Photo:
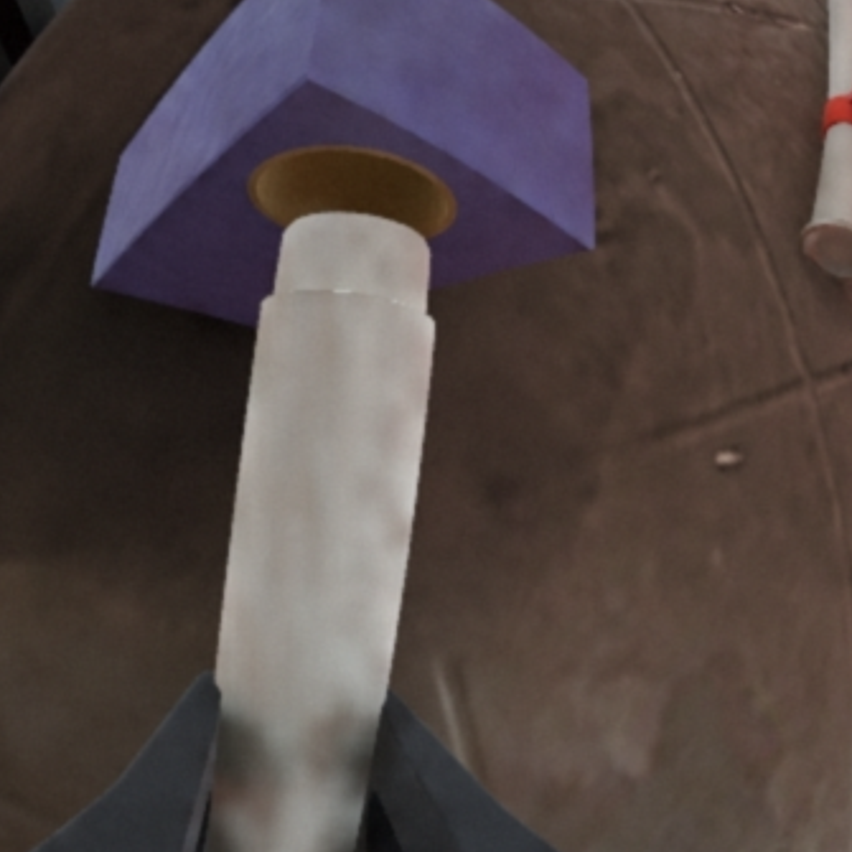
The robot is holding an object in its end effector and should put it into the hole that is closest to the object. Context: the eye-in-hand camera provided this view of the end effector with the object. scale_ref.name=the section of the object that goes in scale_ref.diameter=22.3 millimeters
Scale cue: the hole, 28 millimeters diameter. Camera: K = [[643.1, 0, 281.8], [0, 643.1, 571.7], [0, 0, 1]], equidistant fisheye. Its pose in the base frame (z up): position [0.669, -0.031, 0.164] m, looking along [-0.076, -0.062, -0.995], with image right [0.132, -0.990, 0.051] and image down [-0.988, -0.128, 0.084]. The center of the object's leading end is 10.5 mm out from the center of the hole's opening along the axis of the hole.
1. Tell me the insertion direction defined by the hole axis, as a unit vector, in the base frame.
[1.00, 0.00, 0.00]

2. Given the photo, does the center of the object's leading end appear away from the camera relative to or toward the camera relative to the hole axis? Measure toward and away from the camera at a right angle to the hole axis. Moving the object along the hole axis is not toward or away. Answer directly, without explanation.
toward

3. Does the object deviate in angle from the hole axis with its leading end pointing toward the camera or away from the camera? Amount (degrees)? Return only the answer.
toward, 5.5°

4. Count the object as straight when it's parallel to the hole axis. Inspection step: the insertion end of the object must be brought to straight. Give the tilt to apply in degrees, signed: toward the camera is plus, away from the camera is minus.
-5.5°

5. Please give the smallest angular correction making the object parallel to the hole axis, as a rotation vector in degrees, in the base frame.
[0, 5, -1]

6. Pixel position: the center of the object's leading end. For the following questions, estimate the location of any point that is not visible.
[357, 239]

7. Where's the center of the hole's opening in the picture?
[351, 202]

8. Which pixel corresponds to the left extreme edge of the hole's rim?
[256, 192]

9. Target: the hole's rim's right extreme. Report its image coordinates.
[446, 216]

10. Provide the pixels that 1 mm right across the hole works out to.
6.8

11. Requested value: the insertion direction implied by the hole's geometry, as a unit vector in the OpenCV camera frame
[0.13, -0.99, -0.08]

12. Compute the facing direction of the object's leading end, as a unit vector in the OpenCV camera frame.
[0.12, -0.98, -0.17]

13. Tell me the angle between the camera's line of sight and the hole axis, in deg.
60.9°

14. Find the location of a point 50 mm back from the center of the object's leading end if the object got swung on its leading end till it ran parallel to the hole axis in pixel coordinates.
[306, 625]

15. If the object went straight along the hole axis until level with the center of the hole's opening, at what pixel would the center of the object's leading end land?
[365, 173]
